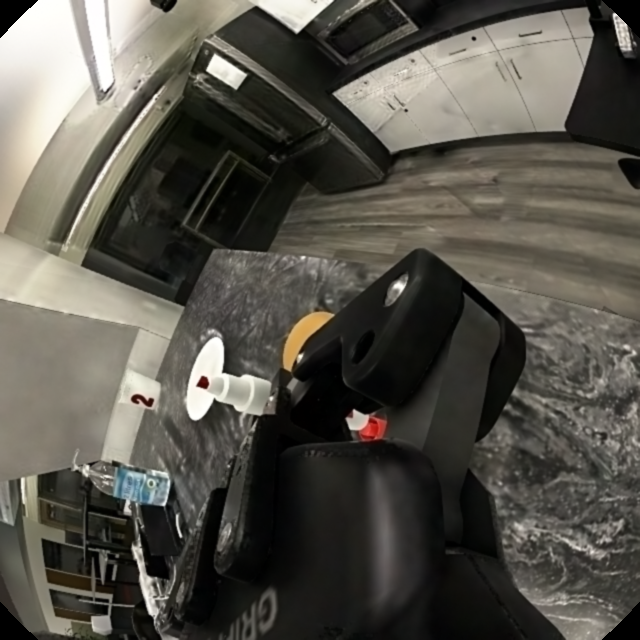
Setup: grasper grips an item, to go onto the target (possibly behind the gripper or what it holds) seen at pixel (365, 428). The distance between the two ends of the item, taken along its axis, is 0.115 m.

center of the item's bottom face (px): (358, 417)
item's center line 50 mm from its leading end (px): (307, 408)
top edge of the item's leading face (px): (360, 405)
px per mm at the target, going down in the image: 1.4
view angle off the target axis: 38 deg
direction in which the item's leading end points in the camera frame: [0.64, 0.35, 0.68]
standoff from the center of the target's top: 14.1 mm
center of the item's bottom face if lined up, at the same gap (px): (352, 426)
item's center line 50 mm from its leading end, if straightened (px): (301, 403)
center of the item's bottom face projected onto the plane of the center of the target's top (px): (370, 420)
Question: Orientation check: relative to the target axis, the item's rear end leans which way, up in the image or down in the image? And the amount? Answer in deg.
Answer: down, 2 deg
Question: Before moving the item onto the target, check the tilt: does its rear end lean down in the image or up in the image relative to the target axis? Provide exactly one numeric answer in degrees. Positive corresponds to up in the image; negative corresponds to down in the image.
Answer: -2
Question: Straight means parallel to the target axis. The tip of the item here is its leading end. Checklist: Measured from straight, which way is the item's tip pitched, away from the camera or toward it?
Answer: The tip is pitched 6° away from the camera.
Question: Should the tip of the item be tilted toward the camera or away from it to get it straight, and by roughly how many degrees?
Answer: Toward the camera, 6°
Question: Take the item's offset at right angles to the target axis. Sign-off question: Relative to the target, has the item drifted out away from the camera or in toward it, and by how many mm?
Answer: In toward the camera, 3.7 mm
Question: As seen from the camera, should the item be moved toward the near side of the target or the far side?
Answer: far
